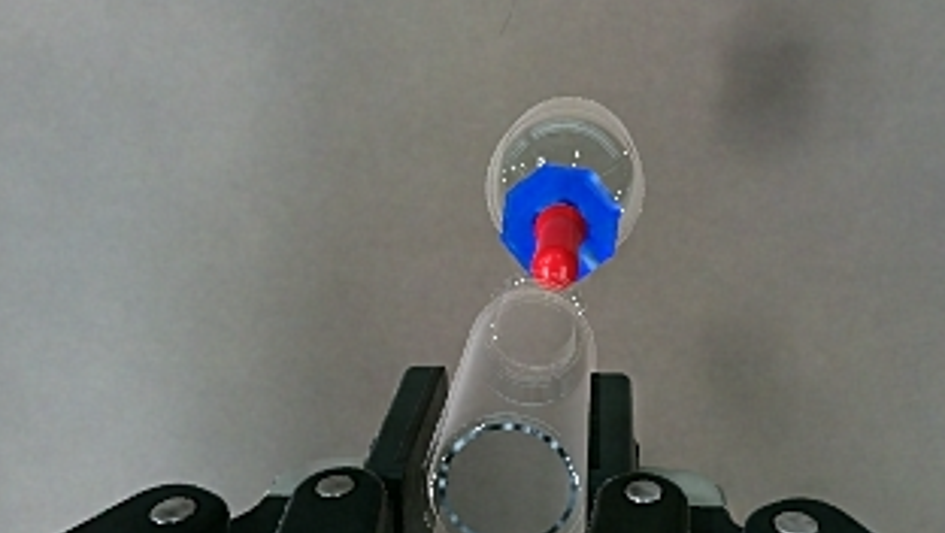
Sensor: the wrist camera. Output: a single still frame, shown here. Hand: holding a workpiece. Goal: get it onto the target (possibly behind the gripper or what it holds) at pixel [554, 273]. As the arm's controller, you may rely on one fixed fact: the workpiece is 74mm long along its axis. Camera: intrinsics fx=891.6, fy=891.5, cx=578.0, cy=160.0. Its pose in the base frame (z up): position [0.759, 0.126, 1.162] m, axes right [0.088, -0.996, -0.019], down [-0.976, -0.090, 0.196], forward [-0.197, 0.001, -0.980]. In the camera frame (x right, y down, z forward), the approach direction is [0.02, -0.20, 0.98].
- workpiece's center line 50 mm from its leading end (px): (519, 422)
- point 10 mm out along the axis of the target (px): (552, 286)
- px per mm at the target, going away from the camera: 3.7
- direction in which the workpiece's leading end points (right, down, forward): [0.02, -0.20, 0.98]
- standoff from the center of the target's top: 27.2 mm
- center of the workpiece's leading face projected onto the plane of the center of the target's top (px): (544, 278)
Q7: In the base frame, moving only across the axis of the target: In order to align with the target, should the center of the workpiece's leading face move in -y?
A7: yes
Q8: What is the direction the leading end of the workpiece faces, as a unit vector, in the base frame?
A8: [0.01, 0.00, -1.00]
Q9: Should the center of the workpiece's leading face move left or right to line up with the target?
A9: right
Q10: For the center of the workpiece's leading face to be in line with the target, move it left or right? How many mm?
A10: right, 2.6 mm
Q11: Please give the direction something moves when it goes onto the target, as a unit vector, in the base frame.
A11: [0.00, 0.00, -1.00]
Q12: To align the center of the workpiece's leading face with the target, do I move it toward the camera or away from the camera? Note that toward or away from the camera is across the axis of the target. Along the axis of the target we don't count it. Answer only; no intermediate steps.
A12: toward
